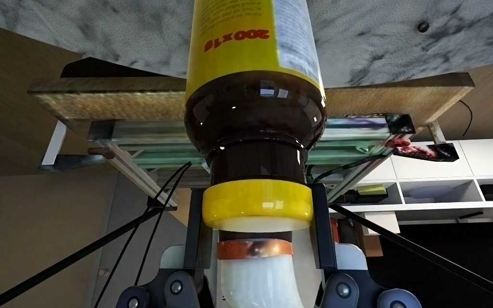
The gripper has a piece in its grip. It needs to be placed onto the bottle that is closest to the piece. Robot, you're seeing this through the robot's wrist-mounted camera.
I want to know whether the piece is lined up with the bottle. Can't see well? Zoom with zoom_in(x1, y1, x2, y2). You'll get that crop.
zoom_in(150, 110, 340, 300)
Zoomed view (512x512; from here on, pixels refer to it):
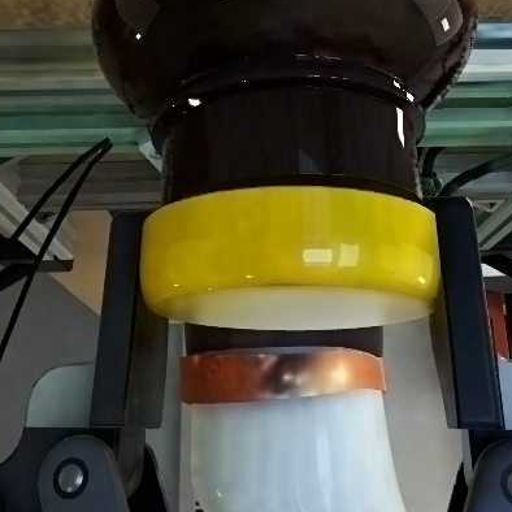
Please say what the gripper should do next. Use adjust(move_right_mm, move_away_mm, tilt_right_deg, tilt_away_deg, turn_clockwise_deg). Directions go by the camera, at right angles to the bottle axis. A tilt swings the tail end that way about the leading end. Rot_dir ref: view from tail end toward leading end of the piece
adjust(0.1, -3.9, 2, 0, 0)
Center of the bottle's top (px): (291, 220)
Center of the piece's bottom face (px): (290, 232)
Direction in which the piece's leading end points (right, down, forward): [0.01, -0.91, 0.42]
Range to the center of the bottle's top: 12.7 cm
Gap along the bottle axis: 1.2 mm
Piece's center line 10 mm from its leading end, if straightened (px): (293, 285)
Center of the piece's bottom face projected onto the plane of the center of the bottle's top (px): (290, 226)
